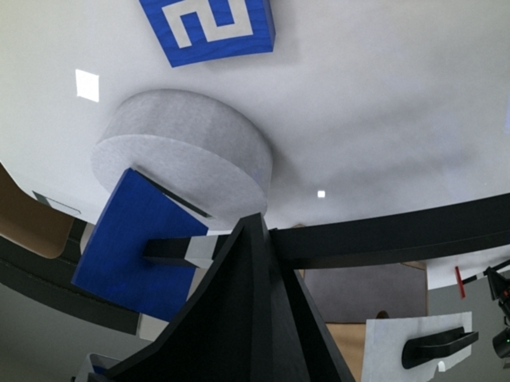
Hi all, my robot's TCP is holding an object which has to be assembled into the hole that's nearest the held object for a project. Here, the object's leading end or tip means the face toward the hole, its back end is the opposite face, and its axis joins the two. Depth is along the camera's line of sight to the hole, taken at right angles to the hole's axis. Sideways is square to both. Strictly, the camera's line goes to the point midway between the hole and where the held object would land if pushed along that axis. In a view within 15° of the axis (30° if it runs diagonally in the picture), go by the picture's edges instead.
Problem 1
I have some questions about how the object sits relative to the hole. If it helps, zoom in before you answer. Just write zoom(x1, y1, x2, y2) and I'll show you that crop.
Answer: zoom(50, 100, 290, 340)
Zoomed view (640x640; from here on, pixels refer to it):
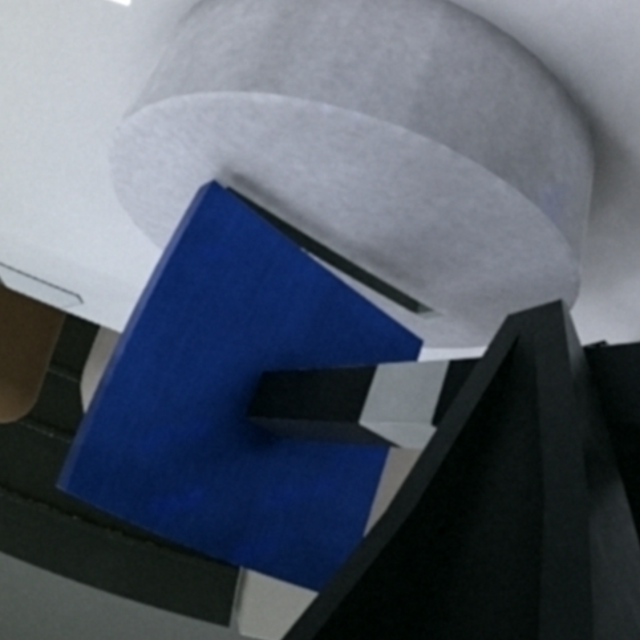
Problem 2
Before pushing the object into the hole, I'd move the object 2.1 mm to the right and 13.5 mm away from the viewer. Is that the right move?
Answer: Not yet. Tilt the object's back end 6° to the right and 3° away from the viewer, pivoting on its leading end. Then make that move, and guide it straight in.
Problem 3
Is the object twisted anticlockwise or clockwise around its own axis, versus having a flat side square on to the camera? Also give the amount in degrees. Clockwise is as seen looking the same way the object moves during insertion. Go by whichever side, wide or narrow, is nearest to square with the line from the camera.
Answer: Clockwise, 29°
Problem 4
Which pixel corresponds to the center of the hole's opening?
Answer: [331, 258]
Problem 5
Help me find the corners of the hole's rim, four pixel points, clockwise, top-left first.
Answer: [213, 194], [228, 185], [434, 310], [415, 314]
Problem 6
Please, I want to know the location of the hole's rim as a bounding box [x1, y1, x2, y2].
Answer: [213, 185, 434, 314]
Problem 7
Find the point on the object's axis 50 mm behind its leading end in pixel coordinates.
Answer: [247, 451]
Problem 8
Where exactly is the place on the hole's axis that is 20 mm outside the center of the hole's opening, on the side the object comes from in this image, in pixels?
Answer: [312, 323]
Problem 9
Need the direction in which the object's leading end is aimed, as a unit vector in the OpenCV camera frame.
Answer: [0.20, -0.81, 0.55]
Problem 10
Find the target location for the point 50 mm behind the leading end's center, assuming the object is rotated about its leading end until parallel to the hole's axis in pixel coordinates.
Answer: [268, 459]
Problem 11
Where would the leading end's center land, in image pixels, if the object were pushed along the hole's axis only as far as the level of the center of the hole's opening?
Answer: [330, 236]
